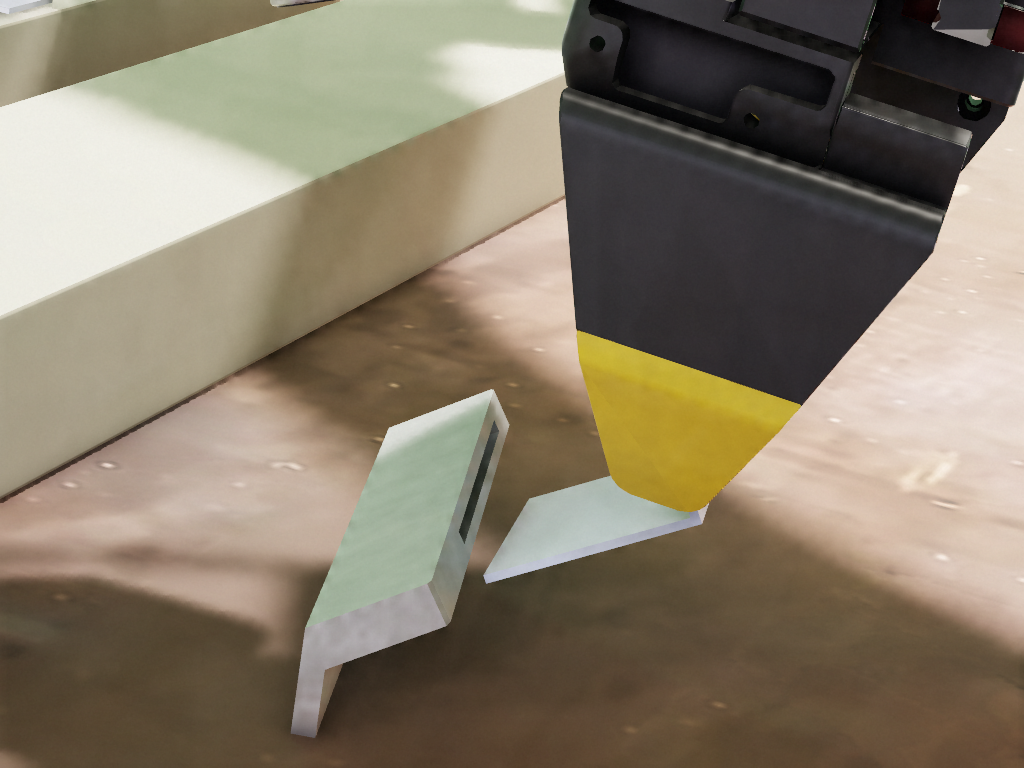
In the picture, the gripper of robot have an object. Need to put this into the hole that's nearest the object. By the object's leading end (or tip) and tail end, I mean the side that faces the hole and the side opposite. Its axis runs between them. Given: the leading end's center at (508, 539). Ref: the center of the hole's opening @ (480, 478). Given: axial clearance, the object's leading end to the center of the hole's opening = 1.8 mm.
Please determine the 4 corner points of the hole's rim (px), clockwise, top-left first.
(494, 419), (499, 431), (464, 544), (458, 531)

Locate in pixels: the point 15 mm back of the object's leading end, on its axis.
(589, 515)

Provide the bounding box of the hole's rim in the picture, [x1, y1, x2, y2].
[458, 419, 499, 544]

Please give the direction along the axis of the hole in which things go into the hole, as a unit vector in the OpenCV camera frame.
[-0.92, 0.35, 0.21]

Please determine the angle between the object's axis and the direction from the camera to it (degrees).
78.0

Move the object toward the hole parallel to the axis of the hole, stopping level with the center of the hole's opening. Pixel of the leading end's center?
(499, 542)

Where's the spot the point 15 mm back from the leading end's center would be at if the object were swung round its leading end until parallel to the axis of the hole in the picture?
(587, 510)

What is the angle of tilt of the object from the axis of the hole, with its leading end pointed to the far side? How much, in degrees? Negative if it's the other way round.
-1.1

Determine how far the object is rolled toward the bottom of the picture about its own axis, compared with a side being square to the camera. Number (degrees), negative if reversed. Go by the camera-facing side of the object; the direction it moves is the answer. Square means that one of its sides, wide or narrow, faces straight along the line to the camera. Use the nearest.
11.0

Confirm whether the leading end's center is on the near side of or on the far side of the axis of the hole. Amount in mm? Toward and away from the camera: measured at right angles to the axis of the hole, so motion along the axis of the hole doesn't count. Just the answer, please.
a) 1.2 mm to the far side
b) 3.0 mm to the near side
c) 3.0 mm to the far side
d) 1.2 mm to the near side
b

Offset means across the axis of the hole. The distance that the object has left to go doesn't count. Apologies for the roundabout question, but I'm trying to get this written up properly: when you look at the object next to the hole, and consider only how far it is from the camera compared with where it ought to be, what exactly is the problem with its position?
It's too close to the camera

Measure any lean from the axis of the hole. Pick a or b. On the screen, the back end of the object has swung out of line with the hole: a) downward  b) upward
a

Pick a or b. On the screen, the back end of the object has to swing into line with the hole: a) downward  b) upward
b

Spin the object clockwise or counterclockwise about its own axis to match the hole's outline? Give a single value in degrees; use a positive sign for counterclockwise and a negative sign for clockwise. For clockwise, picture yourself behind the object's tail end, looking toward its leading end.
7.7
